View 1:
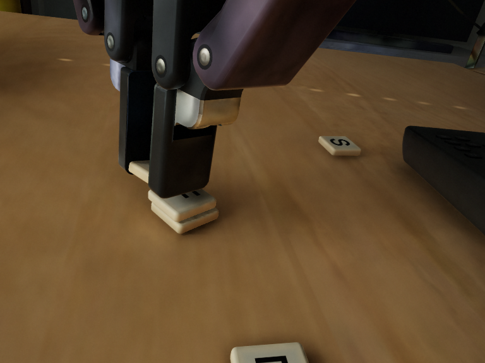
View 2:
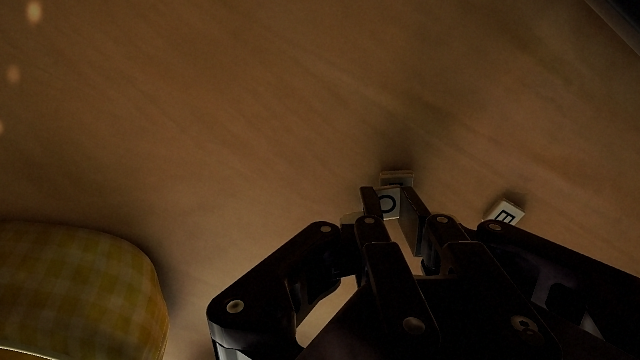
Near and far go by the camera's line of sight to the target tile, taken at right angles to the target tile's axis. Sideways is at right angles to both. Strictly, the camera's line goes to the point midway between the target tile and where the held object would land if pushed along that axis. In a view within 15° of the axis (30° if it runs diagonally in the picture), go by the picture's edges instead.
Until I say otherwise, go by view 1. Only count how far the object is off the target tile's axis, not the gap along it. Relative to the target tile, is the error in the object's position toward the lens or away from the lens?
Away from the lens

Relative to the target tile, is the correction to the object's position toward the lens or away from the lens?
Toward the lens

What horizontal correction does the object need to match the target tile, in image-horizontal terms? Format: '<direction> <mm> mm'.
right 7 mm

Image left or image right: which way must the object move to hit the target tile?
Image right

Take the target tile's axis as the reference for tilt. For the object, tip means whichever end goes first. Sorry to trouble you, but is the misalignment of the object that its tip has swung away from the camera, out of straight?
No

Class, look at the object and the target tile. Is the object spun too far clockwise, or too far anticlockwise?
anticlockwise

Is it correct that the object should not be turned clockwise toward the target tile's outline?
No

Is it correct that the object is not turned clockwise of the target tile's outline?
Yes

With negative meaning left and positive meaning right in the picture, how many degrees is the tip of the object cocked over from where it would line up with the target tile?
-7°
